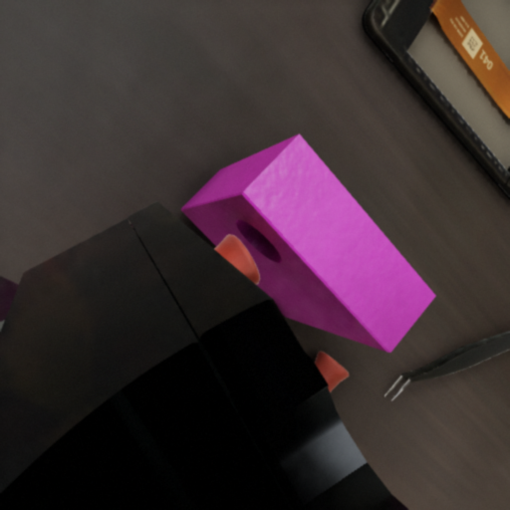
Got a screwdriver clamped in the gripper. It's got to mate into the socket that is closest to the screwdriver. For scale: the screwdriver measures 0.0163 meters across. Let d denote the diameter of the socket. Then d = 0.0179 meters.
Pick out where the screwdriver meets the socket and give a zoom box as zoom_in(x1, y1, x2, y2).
zoom_in(200, 200, 310, 310)
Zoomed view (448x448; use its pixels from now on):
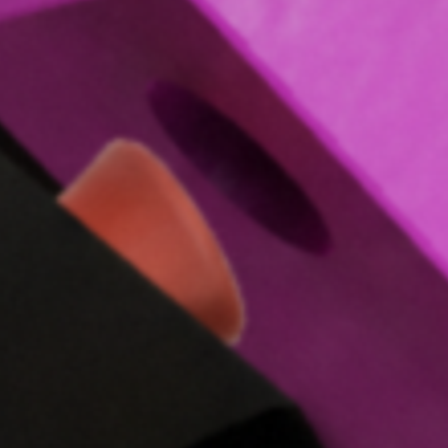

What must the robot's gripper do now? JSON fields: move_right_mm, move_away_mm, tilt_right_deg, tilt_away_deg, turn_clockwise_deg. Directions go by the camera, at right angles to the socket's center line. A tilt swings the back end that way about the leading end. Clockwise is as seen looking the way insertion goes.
{"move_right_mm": -0.5, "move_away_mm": 3.4, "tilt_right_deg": 16, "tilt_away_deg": 1, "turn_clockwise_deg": 0}

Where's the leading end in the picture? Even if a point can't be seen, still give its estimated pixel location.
[184, 236]

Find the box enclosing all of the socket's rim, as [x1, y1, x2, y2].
[145, 78, 332, 255]

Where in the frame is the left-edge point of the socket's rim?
[146, 83]

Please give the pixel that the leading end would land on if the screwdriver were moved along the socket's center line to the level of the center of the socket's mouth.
[250, 164]

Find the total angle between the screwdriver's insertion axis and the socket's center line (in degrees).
16 degrees
